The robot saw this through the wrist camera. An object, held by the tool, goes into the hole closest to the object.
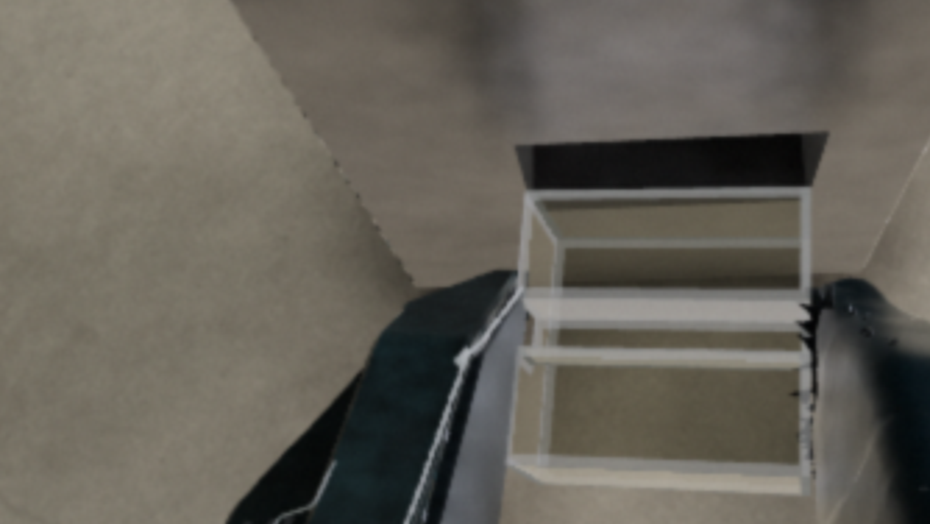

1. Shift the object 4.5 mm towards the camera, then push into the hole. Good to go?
No. Tilt the object's tail end 5° right, pivoting on its leading end. Turn it 7° clockwise, as seen from its tail end. Then make that move, and push it straight in.
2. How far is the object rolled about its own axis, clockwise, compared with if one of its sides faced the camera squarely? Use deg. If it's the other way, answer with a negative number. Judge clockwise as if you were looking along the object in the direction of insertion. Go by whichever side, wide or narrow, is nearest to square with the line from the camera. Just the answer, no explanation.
-8
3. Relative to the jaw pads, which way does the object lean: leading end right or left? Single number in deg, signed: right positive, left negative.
0
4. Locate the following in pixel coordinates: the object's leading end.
(673, 215)
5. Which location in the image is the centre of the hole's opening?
(669, 174)
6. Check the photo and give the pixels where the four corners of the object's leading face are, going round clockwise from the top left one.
(525, 190), (811, 186), (811, 238), (557, 239)
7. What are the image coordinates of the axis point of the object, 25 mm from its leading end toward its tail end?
(663, 451)
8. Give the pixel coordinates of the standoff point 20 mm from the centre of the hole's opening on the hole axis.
(678, 362)
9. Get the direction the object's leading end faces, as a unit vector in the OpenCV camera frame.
[0.07, -0.95, 0.31]
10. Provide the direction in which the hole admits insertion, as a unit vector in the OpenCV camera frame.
[-0.02, -0.94, 0.35]
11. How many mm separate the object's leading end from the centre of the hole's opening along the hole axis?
2.7 mm
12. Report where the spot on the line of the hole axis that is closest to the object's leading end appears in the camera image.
(671, 198)
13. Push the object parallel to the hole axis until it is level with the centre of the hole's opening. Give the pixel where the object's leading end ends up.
(672, 192)
